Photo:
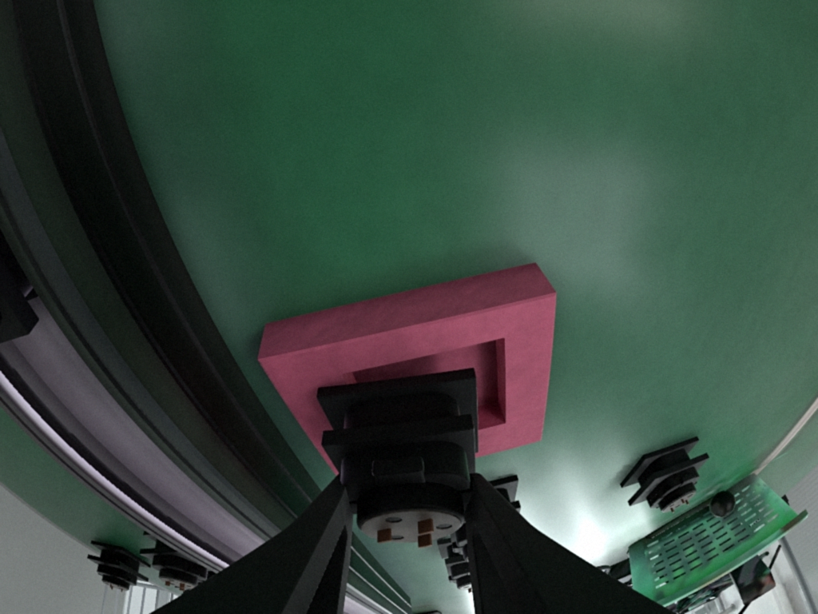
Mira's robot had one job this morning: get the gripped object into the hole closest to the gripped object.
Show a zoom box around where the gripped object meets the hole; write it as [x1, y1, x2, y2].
[160, 204, 570, 614]
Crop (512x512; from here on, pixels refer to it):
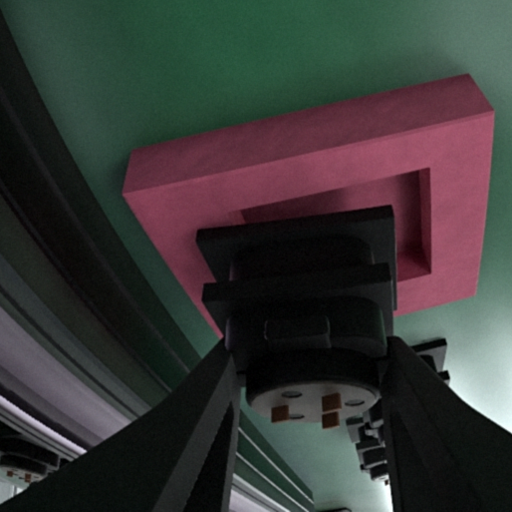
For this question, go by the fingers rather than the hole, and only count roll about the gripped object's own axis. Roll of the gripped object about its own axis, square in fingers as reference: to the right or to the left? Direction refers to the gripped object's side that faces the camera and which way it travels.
left
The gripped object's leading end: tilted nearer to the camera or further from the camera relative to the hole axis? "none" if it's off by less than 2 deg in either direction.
none
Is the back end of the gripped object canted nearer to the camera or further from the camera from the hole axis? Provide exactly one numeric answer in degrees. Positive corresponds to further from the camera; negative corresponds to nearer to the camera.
0
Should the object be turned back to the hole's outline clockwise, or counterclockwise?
counterclockwise
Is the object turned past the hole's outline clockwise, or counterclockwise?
clockwise
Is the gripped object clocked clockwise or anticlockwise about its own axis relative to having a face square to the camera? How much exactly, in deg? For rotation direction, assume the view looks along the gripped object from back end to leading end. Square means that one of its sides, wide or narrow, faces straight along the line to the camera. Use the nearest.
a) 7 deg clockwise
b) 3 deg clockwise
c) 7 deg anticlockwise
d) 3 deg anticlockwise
c
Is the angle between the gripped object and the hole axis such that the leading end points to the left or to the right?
right
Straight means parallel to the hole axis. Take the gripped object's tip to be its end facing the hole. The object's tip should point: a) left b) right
a
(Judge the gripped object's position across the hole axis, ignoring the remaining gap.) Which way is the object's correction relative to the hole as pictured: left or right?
Right
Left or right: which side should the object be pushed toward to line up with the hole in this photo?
right
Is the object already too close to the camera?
No
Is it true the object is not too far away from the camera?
No
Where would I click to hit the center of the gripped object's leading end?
[306, 269]
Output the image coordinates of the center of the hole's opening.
[342, 248]
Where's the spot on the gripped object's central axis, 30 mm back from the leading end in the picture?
[312, 381]
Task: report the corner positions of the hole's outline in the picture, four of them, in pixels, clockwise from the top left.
[226, 212], [430, 166], [431, 273], [273, 308]
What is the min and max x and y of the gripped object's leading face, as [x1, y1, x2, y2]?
[196, 203, 395, 317]
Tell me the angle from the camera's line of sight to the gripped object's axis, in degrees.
55 deg
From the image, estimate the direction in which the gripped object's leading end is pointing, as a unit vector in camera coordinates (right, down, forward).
[-0.05, -0.63, 0.78]
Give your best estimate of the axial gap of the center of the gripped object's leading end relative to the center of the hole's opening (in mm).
2.7 mm
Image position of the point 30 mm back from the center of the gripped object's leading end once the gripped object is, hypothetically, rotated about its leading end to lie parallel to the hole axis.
[322, 379]
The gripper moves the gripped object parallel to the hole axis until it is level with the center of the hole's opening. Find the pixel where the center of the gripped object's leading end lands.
[305, 261]
